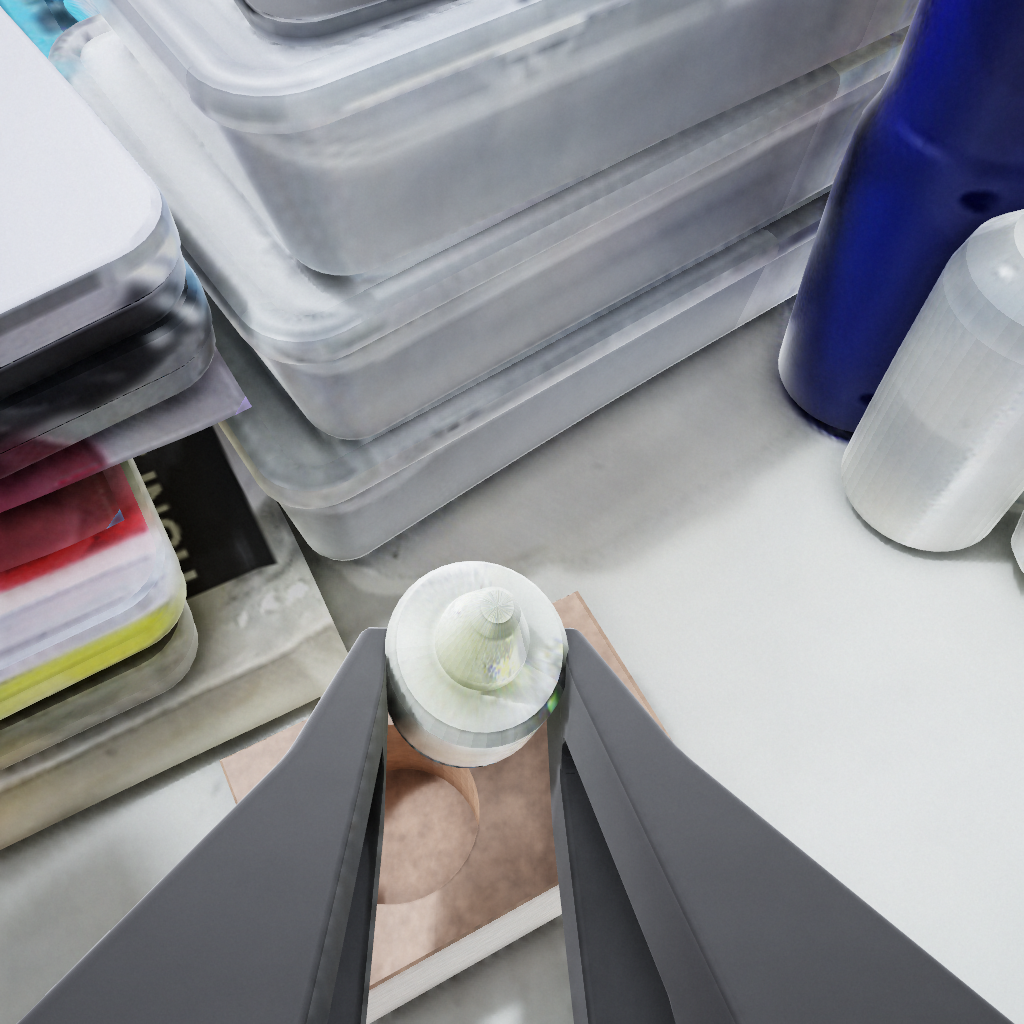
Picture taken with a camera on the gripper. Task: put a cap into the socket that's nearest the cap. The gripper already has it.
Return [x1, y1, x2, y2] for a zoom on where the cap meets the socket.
[150, 380, 760, 990]
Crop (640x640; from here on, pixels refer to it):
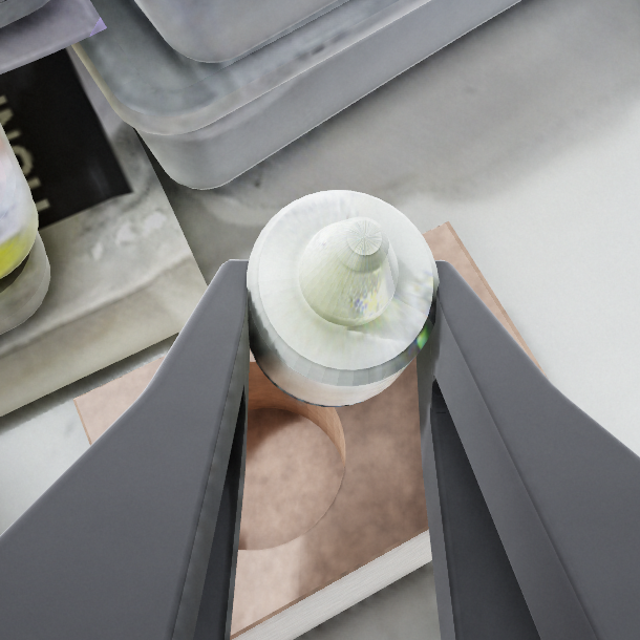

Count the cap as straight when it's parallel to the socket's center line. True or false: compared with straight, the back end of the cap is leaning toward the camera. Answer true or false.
true

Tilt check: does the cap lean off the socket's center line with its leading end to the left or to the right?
left

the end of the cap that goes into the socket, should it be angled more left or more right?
right

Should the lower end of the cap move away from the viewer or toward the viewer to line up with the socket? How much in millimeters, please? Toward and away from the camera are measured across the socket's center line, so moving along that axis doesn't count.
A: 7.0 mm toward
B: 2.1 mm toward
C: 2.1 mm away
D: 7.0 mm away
A

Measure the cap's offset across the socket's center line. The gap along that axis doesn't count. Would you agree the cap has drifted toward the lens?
No
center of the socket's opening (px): (252, 452)
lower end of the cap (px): (329, 320)
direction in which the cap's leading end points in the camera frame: [-0.11, 0.38, 0.92]
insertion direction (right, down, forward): [-0.02, 0.53, 0.85]
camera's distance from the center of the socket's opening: 16.2 cm
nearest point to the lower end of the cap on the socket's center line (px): (233, 393)
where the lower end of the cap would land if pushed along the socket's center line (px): (333, 387)
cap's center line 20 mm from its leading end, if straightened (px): (325, 254)
